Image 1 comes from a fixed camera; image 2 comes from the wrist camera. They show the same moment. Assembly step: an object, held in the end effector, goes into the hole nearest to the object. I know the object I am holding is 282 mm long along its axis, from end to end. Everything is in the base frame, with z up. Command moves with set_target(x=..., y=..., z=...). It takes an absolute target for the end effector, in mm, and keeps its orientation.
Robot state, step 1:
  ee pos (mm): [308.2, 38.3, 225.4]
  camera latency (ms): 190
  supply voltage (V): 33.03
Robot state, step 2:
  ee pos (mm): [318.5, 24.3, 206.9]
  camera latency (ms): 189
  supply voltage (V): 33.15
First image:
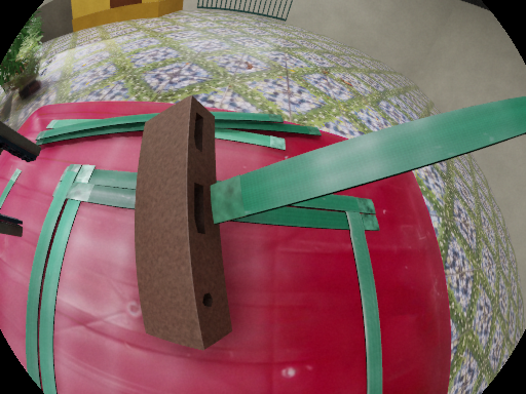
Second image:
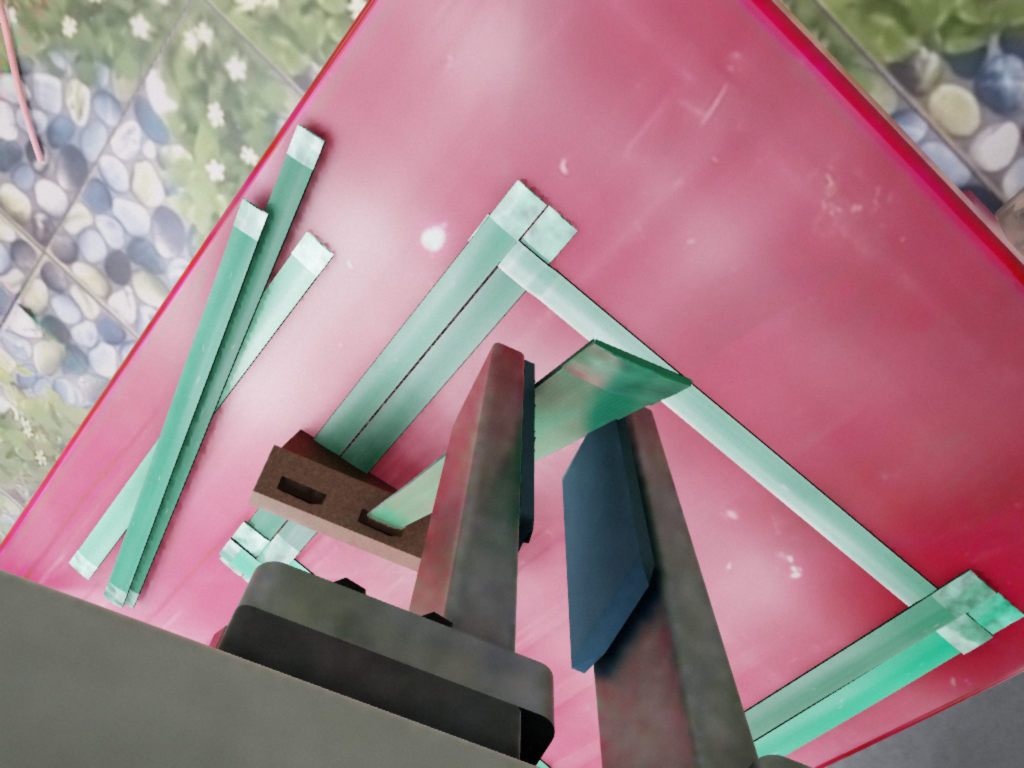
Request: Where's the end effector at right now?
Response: [318.5, 24.3, 206.9]
